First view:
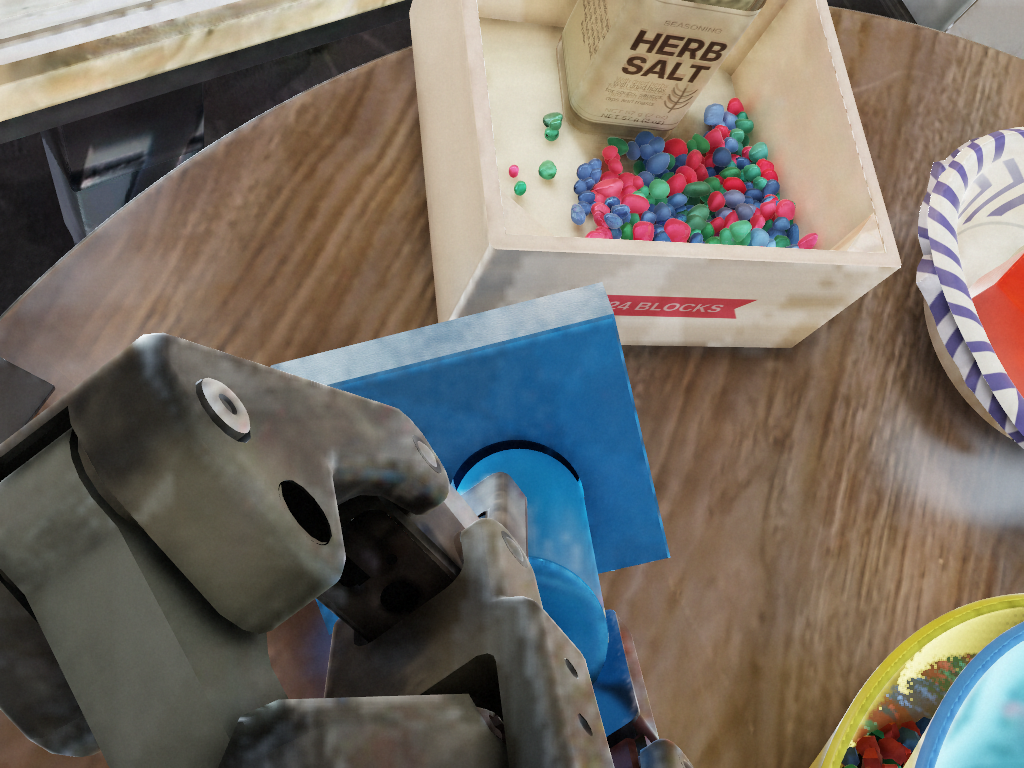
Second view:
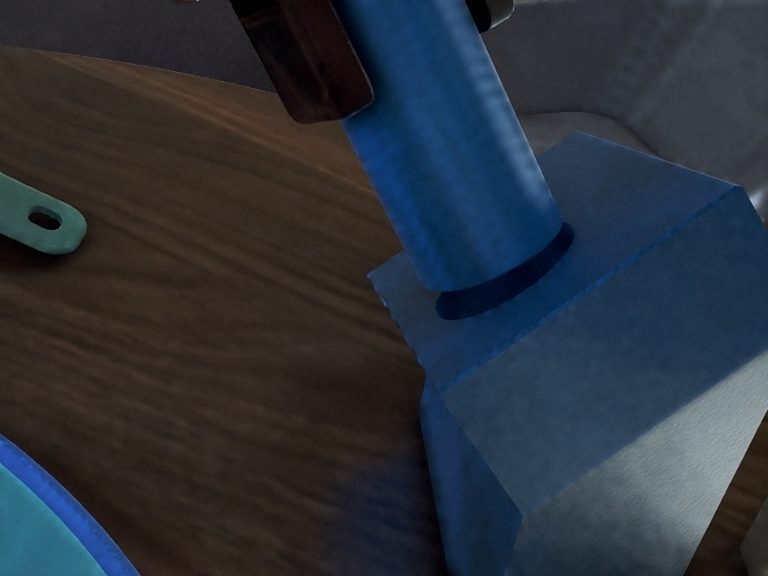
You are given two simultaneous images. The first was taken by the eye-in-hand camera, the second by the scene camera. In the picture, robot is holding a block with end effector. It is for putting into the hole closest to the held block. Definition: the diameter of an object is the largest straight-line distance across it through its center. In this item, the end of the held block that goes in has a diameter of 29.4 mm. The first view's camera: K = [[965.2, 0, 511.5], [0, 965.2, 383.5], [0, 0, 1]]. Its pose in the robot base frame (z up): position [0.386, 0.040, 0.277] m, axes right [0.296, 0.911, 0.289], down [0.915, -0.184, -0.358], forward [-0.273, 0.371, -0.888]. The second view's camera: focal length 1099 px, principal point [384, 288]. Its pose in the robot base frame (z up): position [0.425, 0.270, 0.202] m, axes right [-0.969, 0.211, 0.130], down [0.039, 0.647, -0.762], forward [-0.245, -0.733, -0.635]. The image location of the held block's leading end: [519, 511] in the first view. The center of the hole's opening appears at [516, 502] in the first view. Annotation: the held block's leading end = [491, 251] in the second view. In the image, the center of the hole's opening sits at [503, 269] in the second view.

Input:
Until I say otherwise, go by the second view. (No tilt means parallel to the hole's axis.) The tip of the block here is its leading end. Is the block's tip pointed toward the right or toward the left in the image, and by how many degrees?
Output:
Toward the left, 7.0°

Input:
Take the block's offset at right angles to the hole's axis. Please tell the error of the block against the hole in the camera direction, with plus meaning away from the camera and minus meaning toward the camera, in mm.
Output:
-0.6 mm

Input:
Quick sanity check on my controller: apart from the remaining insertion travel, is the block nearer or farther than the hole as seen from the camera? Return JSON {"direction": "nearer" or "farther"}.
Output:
{"direction": "nearer"}

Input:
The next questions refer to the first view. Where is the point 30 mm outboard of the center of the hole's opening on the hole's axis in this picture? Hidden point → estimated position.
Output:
[517, 571]

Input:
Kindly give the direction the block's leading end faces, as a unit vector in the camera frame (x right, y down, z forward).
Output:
[0.01, -0.22, 0.97]

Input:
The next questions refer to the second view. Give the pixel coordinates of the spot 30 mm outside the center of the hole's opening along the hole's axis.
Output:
[419, 141]

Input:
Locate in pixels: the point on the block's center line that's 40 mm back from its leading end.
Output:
[400, 61]

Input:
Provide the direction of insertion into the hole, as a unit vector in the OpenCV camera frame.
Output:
[0.55, 0.79, 0.29]

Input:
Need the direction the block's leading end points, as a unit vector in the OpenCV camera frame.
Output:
[0.44, 0.84, 0.31]

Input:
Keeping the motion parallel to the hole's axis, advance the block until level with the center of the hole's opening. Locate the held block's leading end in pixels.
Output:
[503, 270]

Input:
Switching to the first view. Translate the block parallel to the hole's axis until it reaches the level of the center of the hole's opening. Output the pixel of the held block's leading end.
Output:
[519, 502]

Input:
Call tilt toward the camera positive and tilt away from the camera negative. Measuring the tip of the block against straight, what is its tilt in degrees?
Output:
-7.0°

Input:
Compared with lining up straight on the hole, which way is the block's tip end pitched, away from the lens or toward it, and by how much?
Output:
Away from the lens, 7.0°
